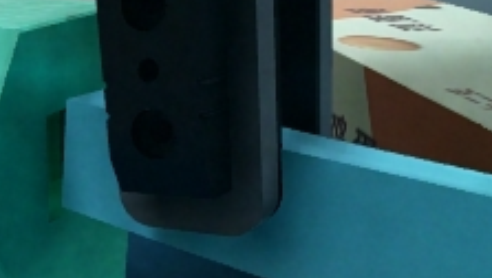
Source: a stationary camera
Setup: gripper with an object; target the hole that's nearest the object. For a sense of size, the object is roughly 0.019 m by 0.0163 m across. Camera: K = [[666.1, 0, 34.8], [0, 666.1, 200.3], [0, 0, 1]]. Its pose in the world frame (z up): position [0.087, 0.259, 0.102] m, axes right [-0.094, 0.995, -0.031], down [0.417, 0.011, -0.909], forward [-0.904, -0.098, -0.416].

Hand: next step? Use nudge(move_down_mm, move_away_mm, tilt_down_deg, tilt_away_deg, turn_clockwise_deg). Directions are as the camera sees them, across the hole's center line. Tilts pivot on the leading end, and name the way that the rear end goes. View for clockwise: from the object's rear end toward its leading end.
nudge(2.9, 2.5, -2, 0, -4)
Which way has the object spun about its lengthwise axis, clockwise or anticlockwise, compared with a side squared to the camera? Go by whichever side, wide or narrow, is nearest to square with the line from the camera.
Anticlockwise
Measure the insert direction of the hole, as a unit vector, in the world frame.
[-0.59, -0.81, 0.00]
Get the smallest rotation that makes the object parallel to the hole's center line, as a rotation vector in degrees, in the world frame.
[1, -1, 1]
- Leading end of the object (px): (93, 144)
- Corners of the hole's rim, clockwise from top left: (45, 116), (107, 92), (106, 191), (49, 223)
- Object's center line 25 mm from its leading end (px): (222, 181)
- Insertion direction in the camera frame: [-0.75, -0.25, 0.61]
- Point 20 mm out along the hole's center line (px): (174, 182)
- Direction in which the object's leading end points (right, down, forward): [-0.74, -0.28, 0.61]
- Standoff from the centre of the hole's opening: 0.004 m
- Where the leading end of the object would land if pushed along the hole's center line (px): (74, 139)
